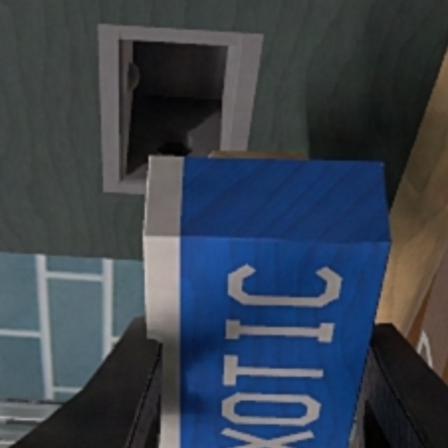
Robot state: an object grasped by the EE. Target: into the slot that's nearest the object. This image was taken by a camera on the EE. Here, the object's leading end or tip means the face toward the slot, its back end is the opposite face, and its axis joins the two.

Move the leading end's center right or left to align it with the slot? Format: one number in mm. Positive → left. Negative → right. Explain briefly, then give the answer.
Leading end at (253, 224), slot at (175, 120)
Gap along the axis ≈ 19.3 mm
Pushed straight in, it lands at (254, 139)
Its miss has a component of 79.7 px right
Scale that way ≈ 5.3 px/mm
Offset = 79.7 / 5.3 = 15.0 mm
Answer: 15.0
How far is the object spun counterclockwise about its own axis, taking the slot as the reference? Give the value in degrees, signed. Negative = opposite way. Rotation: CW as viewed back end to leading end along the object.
3
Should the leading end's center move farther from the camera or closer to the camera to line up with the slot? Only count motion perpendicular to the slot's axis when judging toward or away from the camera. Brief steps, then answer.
Leading end at (253, 224), slot at (175, 120)
Gap along the axis ≈ 19.3 mm
Pushed straight in, it lands at (254, 139)
Its miss has a component of 16.2 px farther from the camera
Scale that way ≈ 3.24 px/mm
Offset = 16.2 / 3.24 = 5.0 mm
Answer: Closer
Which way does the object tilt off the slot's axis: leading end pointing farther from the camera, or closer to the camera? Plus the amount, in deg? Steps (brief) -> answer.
Leading end at (253, 224)
30 mm back along its center line: (253, 360)
If it were straight, that would be at (251, 374)
The difference has a component of 12.3 px closer to the camera
At about 2.64 px/mm, that's 12.3 / 2.64 = 4.7 mm
Its back end leans asin(4.7 / 30) = 9° that way, so its leading end points farther from the camera
Answer: Farther, 9°
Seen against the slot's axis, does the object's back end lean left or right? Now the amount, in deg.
0°
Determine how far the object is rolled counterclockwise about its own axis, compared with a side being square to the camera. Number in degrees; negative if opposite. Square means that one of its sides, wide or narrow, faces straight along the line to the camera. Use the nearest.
-3
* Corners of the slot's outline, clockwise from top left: (120, 41), (238, 48), (221, 187), (121, 181)
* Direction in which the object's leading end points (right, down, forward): [0.04, -0.76, 0.65]
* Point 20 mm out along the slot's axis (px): (170, 209)
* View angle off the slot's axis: 52°
